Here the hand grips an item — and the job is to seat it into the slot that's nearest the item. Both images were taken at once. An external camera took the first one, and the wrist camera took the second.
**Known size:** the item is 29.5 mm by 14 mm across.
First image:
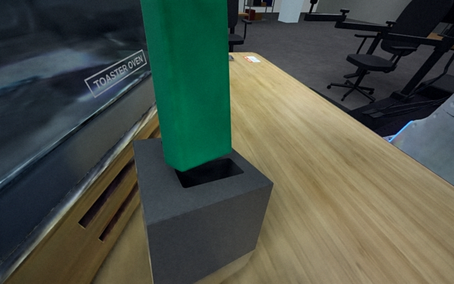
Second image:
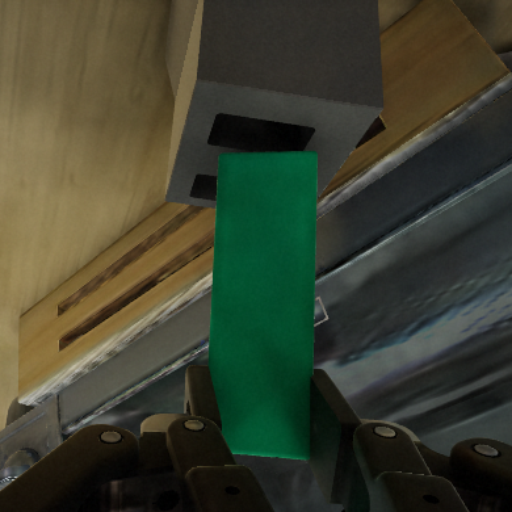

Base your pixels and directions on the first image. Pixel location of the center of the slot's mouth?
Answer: (210, 170)
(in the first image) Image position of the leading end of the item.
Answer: (201, 158)
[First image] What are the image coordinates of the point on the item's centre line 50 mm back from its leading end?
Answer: (190, 37)
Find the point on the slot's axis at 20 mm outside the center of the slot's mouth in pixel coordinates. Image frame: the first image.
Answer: (213, 132)
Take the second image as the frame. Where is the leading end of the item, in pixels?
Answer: (266, 160)
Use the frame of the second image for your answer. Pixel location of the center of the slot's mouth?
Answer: (259, 136)
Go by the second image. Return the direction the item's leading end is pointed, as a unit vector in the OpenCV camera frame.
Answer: [0.07, -0.98, 0.16]
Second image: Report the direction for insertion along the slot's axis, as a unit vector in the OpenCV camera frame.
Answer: [0.11, -0.93, 0.36]
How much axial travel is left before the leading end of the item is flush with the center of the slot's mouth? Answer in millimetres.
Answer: 5.7 mm
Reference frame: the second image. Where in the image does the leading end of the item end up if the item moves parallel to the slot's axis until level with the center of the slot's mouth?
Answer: (267, 145)
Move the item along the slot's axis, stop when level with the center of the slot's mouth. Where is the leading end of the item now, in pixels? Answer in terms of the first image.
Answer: (200, 168)
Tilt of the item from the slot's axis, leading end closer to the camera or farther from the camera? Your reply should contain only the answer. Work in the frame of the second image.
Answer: closer
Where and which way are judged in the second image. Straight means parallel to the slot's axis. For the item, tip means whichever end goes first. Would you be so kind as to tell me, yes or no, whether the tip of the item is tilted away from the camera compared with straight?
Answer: No
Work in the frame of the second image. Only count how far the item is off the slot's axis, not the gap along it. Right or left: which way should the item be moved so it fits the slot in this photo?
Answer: left
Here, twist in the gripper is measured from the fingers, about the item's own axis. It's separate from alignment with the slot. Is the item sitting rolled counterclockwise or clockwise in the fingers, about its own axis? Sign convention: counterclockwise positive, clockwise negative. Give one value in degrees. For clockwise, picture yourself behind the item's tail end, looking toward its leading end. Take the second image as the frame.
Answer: 11
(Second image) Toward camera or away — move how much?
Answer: 4.4 mm toward the camera.
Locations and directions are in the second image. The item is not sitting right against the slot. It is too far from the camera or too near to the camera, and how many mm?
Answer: Too far from the camera, by 4.4 mm.
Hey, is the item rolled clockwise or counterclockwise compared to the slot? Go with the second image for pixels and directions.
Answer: counterclockwise
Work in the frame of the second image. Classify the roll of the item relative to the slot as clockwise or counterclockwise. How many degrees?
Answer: counterclockwise, 16°
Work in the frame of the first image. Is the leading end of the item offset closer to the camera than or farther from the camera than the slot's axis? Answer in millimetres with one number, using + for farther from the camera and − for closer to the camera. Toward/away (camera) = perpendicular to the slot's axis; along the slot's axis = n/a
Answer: 1.6
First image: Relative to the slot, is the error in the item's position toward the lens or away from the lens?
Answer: Away from the lens
